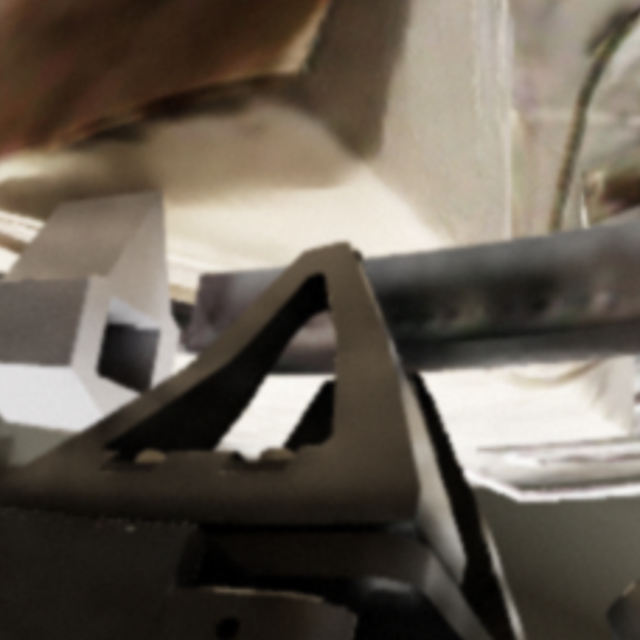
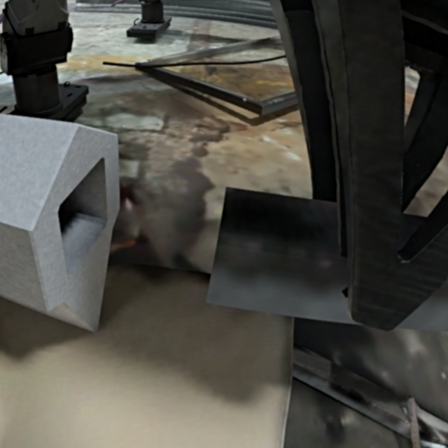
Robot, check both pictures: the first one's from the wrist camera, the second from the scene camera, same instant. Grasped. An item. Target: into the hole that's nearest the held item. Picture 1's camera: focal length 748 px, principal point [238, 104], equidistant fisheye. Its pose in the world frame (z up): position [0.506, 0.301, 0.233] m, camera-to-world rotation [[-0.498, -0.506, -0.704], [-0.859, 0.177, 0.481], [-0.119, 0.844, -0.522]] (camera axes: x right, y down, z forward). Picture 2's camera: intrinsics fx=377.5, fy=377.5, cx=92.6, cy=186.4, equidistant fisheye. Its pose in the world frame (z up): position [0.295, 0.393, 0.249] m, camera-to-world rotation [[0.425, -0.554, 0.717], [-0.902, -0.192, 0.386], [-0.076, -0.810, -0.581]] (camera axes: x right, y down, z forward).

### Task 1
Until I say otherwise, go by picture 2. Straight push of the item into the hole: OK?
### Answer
Not yet. Tilt the item's tail end 4° down in the image and 2° toward the camera, pivoting on its leading end. Move the item 1 mm down in the image and 7 mm toward the camera. Then slide it straight in.
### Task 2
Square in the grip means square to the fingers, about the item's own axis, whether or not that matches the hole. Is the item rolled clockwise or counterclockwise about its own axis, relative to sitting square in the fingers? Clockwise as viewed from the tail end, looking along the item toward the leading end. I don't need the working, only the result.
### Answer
counterclockwise
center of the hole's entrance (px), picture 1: [130, 348]
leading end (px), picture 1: [218, 325]
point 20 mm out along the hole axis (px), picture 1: [193, 348]
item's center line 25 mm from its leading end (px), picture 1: [310, 321]
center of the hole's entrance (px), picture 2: [86, 217]
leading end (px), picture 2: [217, 243]
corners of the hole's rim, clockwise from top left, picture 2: [104, 154], [107, 223], [68, 281], [56, 208]
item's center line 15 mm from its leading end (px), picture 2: [279, 253]
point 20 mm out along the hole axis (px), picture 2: [168, 236]
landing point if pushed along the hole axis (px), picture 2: [97, 215]
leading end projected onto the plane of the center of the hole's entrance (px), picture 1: [120, 327]
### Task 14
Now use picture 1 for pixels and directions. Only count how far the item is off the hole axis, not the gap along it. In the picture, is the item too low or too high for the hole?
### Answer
It's too high in the picture.
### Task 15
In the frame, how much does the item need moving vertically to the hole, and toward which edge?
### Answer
5 mm, toward the bottom edge
